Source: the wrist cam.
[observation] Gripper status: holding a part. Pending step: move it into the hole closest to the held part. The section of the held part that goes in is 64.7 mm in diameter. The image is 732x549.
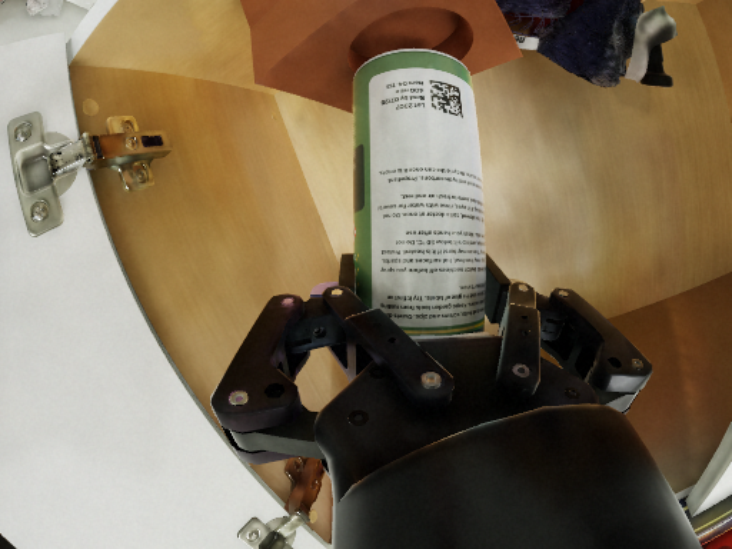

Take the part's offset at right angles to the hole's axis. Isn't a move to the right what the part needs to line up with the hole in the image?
Yes

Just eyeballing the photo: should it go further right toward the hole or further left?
It should go further right.

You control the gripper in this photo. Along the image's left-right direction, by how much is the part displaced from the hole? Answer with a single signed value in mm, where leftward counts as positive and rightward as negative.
+5.3 mm

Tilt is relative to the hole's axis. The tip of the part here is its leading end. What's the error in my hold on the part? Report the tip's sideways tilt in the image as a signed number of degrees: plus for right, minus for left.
11°

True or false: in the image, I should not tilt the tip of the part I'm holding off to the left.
False

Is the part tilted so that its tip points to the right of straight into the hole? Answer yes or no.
yes

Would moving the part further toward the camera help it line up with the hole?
Yes

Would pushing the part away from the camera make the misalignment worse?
Yes

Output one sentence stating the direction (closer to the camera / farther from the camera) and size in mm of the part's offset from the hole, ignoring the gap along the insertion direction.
The part is 14.3 mm farther from the camera.
